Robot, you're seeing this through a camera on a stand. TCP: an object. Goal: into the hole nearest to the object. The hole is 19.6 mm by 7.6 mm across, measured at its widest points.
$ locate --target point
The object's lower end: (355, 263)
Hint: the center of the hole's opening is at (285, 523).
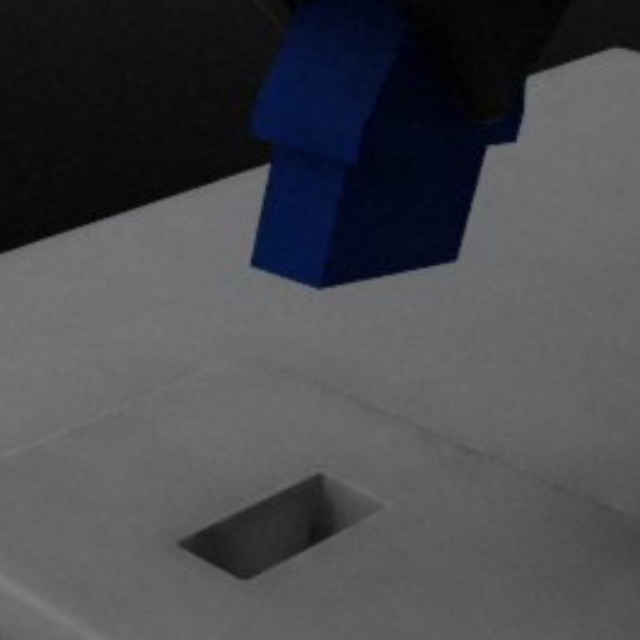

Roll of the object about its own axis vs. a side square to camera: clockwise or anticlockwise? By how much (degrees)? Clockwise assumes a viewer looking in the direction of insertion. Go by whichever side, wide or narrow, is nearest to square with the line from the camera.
Clockwise, 32°
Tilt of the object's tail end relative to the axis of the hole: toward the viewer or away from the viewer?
Away
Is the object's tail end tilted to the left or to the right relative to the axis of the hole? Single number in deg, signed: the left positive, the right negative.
-3
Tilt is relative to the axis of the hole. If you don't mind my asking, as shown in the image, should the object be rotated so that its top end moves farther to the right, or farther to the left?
Its top end should move 3° farther to the left.
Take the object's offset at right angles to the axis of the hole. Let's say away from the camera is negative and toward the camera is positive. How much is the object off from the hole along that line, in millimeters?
+1.0 mm
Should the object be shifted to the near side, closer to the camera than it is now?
No
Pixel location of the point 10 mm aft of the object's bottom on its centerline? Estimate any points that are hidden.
(386, 133)
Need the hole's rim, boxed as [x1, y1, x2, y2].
[175, 470, 391, 580]
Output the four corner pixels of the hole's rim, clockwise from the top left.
(175, 542), (321, 470), (391, 503), (244, 580)
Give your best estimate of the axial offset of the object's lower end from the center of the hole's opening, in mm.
24.6 mm
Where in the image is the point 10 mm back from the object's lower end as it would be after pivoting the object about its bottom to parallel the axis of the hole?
(377, 136)
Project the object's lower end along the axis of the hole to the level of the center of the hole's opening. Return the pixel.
(308, 532)
